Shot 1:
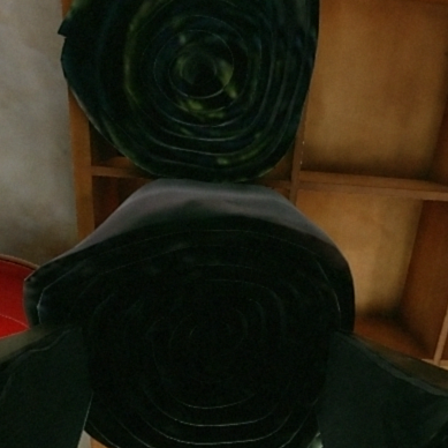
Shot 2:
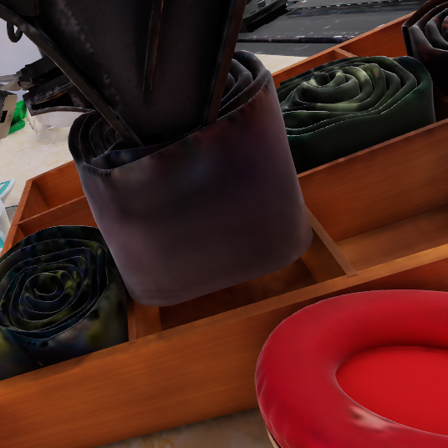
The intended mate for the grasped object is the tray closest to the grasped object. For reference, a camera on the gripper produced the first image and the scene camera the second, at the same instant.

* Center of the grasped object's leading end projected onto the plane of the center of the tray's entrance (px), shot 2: (209, 246)
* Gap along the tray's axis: 2 mm
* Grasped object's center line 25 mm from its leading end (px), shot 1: (209, 296)
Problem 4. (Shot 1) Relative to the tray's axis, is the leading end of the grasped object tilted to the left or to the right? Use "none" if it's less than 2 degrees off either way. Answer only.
none
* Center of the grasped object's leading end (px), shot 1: (209, 273)
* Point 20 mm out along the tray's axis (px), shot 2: (202, 218)
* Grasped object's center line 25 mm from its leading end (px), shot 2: (190, 198)
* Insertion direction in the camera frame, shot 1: [-0.08, -0.35, 0.93]
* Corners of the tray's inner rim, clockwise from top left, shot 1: (91, 173), (292, 188), (272, 355), (100, 351)
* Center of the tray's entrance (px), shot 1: (191, 274)
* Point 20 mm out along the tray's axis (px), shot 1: (188, 291)
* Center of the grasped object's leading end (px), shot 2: (208, 242)
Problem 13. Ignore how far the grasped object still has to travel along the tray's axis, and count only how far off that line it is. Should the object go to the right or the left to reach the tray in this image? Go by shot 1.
The left
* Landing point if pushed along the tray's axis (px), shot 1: (209, 272)
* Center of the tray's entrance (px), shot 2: (215, 254)
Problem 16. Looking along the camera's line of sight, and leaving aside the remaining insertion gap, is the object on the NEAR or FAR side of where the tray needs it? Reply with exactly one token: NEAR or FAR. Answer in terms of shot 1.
NEAR
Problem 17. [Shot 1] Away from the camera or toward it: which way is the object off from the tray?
toward
